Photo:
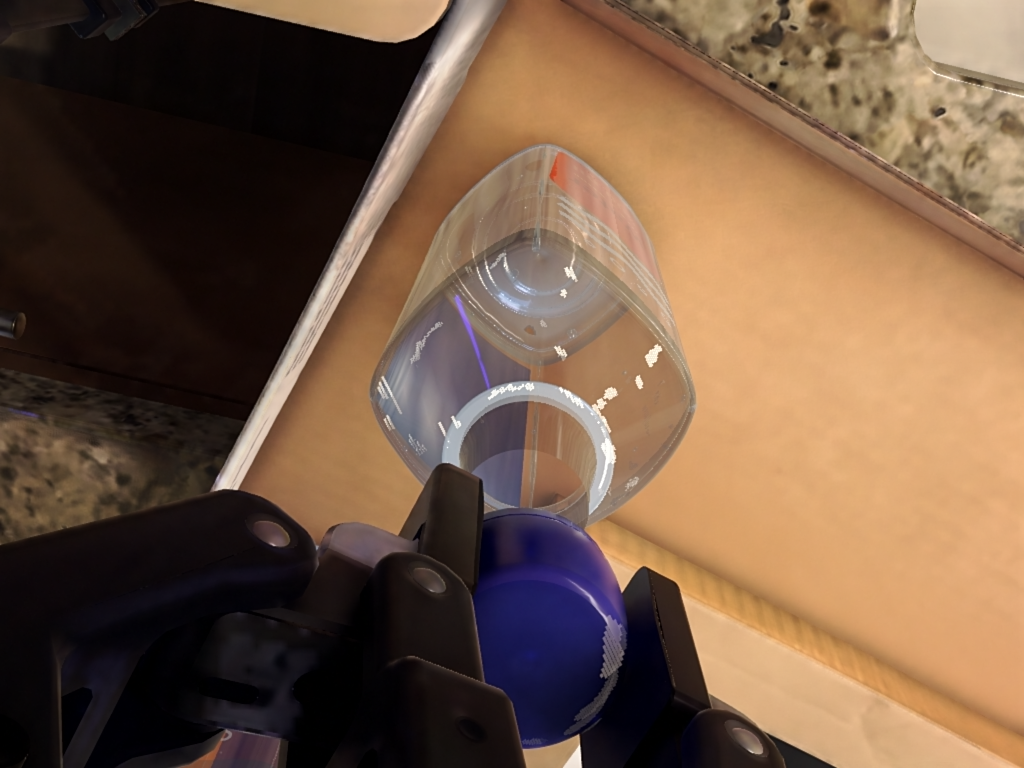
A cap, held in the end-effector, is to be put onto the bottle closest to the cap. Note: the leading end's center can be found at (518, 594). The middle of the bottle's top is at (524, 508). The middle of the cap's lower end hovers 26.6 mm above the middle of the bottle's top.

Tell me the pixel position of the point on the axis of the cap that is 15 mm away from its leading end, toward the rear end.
(523, 640)
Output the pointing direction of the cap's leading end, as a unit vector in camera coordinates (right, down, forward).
[-0.04, -0.24, 0.97]
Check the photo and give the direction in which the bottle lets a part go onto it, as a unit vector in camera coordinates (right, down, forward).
[0.05, -0.38, 0.93]
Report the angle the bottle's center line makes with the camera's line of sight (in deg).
29
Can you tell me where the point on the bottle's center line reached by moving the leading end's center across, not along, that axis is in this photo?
(518, 591)
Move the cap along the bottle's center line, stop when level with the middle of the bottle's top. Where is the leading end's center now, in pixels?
(524, 511)
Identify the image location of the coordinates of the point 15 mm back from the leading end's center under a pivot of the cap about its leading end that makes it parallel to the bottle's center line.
(514, 653)
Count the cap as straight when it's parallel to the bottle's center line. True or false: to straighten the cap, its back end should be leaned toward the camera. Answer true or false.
false
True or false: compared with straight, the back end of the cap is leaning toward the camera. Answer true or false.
true
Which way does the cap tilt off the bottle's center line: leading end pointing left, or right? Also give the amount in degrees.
5° left
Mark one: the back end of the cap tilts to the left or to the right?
right
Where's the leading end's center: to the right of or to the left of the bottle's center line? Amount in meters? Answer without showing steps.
0.000 m
